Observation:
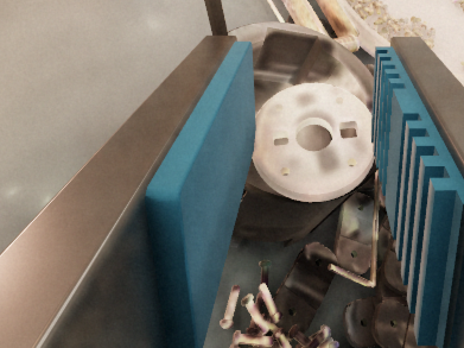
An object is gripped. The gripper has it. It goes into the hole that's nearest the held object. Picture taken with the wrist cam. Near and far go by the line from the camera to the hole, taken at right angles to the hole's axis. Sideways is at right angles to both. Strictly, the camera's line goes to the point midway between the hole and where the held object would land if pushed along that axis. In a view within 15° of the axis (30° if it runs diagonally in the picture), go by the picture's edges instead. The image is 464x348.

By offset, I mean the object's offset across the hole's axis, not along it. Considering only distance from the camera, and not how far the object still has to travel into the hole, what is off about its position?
It is too close to the camera
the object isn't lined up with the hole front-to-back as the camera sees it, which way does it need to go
back, away from the camera
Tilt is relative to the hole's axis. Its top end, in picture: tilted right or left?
left
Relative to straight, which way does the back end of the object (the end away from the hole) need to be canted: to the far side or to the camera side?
Far side
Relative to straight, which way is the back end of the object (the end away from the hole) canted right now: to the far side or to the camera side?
Camera side
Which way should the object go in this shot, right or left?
It should go left.
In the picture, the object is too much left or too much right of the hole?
Too much right
